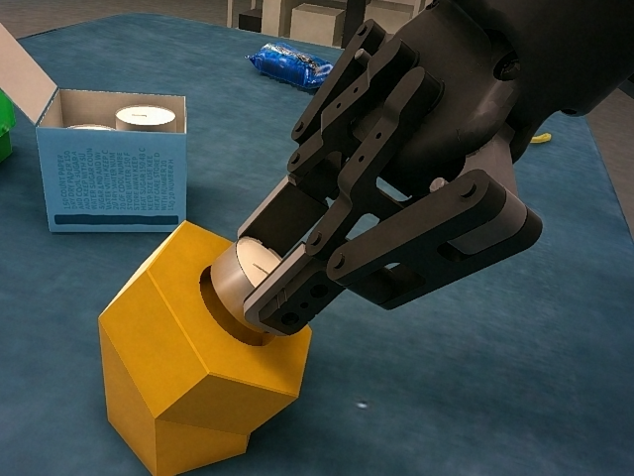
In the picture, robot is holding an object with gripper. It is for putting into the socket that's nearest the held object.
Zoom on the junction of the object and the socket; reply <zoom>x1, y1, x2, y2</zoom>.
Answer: <zoom>160, 230, 320, 390</zoom>
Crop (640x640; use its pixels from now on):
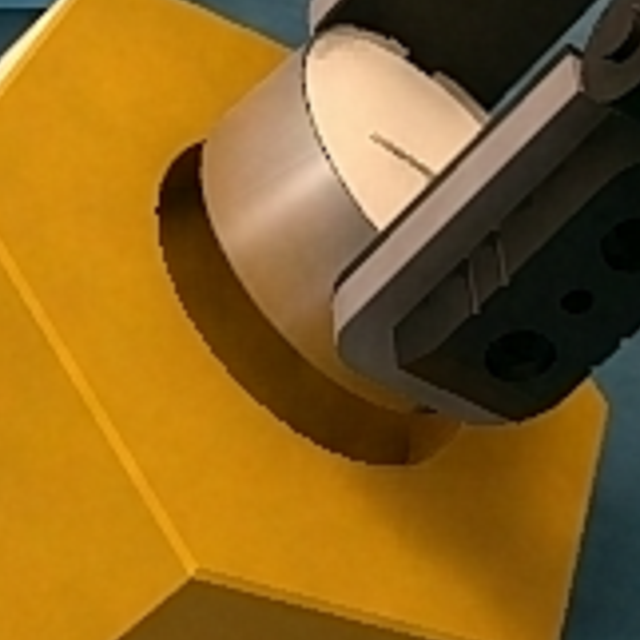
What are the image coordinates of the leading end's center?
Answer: [339, 259]
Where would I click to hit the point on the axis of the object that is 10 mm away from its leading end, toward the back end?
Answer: [407, 203]
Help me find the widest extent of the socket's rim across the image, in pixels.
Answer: 396 px
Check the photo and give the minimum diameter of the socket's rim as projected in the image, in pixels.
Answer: 217 px
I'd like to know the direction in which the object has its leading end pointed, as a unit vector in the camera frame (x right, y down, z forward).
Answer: [-0.73, 0.60, 0.33]
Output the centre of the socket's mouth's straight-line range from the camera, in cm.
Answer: 24.1 cm
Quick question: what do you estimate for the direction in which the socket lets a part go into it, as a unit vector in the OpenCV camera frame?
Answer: [-0.69, 0.61, 0.38]
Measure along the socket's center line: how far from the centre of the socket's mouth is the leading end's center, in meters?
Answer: 0.0031 m
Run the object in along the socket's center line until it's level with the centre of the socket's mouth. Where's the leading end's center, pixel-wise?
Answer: [320, 277]
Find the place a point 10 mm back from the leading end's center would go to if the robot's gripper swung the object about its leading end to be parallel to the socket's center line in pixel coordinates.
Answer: [403, 203]
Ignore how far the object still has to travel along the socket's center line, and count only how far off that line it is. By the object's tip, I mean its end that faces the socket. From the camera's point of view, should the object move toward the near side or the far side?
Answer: Toward the near side.
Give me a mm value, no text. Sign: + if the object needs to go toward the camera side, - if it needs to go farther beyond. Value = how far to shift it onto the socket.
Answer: 2.7
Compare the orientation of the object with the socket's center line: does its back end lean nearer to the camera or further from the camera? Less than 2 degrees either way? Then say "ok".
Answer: further
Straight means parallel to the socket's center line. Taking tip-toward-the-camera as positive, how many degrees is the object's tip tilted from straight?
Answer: 3.5 degrees
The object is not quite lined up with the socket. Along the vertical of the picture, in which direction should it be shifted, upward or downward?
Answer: Downward
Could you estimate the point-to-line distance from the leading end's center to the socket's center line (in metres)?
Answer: 0.0030 m
